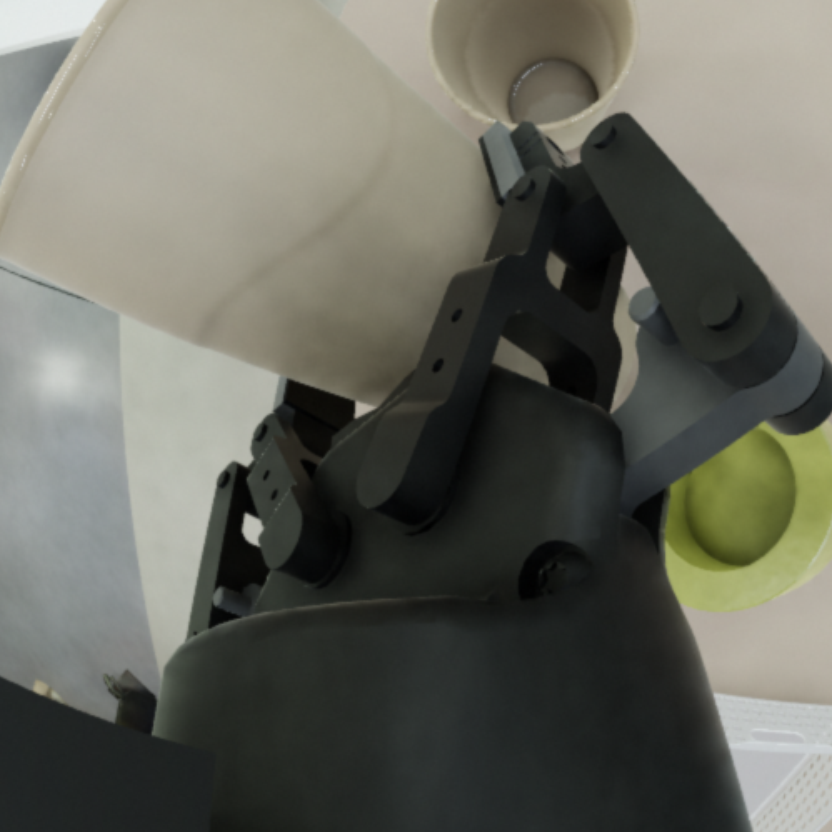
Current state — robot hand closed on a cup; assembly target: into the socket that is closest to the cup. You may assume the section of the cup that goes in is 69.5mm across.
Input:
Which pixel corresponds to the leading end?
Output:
(553,355)

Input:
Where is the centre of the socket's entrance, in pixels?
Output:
(723,496)

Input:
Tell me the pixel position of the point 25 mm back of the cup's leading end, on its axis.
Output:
(504,328)

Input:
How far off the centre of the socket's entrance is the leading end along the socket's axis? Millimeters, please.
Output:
137.6 mm

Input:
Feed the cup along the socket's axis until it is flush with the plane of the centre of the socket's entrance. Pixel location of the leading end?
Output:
(715,416)

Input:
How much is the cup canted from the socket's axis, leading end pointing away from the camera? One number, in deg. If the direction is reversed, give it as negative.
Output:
-1

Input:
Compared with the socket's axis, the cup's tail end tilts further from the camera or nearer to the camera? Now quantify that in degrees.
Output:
1° further

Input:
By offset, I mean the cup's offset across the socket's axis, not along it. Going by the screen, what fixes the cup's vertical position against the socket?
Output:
Bring it lower

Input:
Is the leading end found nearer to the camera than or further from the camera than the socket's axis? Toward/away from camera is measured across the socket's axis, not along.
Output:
further

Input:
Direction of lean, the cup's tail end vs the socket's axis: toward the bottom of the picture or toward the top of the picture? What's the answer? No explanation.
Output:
up

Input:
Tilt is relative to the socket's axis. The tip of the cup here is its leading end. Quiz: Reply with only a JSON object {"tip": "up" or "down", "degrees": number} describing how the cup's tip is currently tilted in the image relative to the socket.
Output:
{"tip": "down", "degrees": 6}
